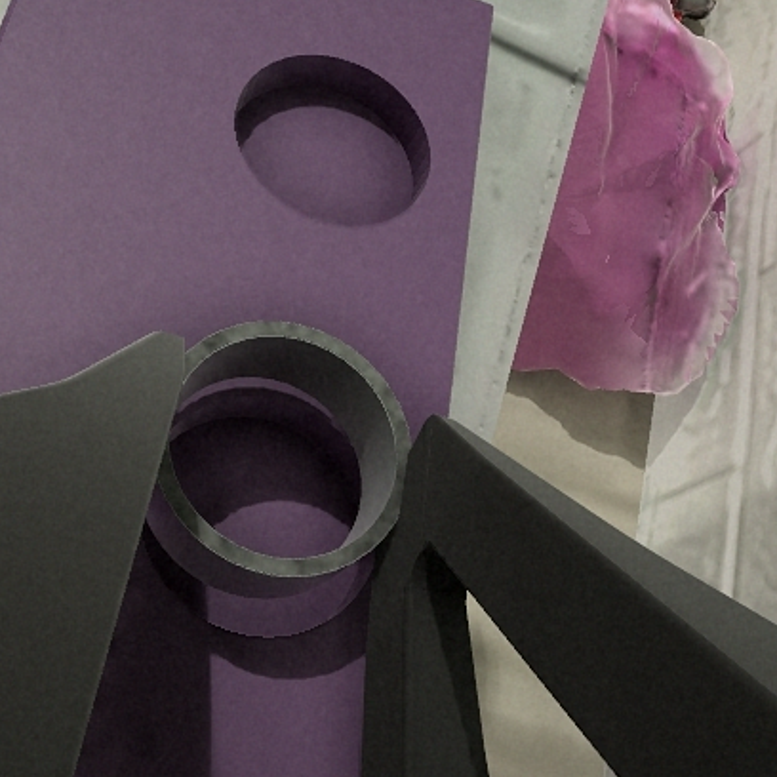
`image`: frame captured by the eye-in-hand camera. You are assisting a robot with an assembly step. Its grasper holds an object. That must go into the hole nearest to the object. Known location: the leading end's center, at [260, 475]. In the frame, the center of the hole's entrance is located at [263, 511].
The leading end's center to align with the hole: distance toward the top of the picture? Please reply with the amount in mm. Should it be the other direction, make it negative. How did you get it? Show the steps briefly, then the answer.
Leading end at [260, 475], hole at [263, 511]
Gap along the axis ≈ 3.0 mm
Pushed straight in, it lands at [253, 483]
Its miss has a component of 26.6 px toward the top of the picture
Scale that way ≈ 8.47 px/mm
Offset = 26.6 / 8.47 = 3.1 mm
Answer: -3.1
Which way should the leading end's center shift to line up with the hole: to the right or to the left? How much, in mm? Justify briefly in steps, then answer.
Leading end at [260, 475], hole at [263, 511]
Gap along the axis ≈ 3.0 mm
Pushed straight in, it lands at [253, 483]
Its miss has a component of 10.2 px to the left
Scale that way ≈ 8.61 px/mm
Offset = 10.2 / 8.61 = 1.2 mm
Answer: 1.2 mm right
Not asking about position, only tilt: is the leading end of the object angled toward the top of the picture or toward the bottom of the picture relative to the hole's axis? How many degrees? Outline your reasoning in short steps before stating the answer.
Leading end at [260, 475]
10 mm back along its center line: [283, 445]
If it were straight, that would be at [283, 445]
The difference has a component of 0.5 px toward the bottom of the picture
At about 9.21 px/mm, that's 0.5 / 9.21 = 0.1 mm
Its back end leans asin(0.1 / 10) = 1° that way, so its leading end points toward the top of the picture
Answer: 1 deg up
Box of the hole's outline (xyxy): [140, 396, 380, 636]
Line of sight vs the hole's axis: 22 deg
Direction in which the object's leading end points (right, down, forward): [-0.25, 0.37, 0.89]
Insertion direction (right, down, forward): [-0.26, 0.37, 0.89]
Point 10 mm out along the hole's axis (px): [287, 484]
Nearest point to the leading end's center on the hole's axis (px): [270, 503]
